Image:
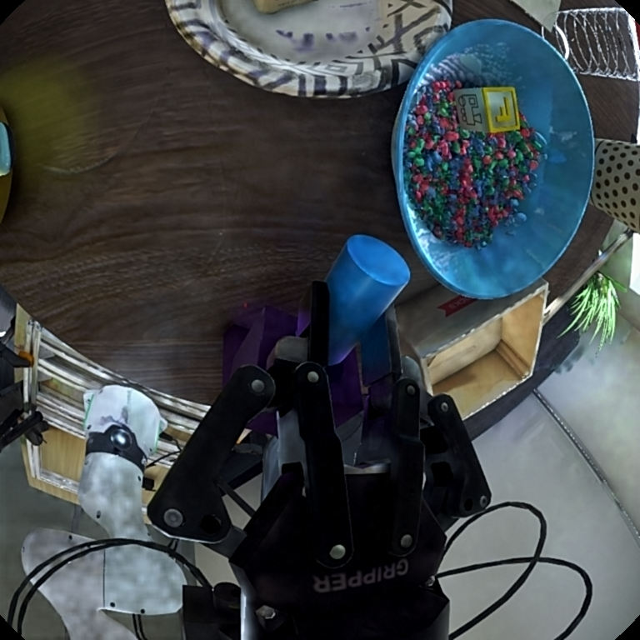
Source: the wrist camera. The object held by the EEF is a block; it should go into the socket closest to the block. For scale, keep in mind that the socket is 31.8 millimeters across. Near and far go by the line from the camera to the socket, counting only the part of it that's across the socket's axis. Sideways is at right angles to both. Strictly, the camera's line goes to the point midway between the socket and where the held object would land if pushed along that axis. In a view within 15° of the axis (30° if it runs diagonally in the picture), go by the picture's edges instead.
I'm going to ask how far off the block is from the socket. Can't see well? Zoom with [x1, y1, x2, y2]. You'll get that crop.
[260, 220, 470, 430]
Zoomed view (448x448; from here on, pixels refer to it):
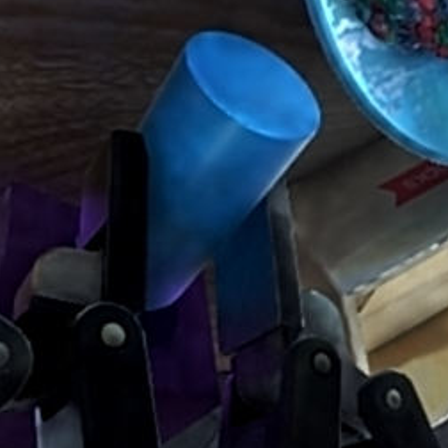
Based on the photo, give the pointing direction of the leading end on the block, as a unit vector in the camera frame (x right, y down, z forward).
[-0.38, 0.60, 0.70]
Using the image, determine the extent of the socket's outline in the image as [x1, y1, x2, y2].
[66, 240, 178, 349]
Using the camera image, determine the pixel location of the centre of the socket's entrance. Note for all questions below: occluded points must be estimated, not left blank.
(124, 292)
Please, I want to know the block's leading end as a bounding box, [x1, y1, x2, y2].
[75, 212, 184, 311]
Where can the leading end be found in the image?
(131, 260)
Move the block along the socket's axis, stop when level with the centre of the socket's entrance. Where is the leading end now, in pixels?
(121, 270)
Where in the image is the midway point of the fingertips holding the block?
(185, 170)
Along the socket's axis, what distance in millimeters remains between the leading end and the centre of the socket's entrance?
4.6 mm
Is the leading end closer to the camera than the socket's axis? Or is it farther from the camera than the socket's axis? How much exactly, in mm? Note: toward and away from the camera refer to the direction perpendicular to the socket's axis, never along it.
Farther, 5.2 mm
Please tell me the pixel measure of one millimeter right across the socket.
4.1
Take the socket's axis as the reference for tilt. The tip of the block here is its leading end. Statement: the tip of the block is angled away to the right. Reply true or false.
true
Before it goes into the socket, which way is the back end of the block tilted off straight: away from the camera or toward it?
The back end is tilted 9° toward the camera.
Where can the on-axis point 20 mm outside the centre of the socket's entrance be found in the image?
(170, 244)
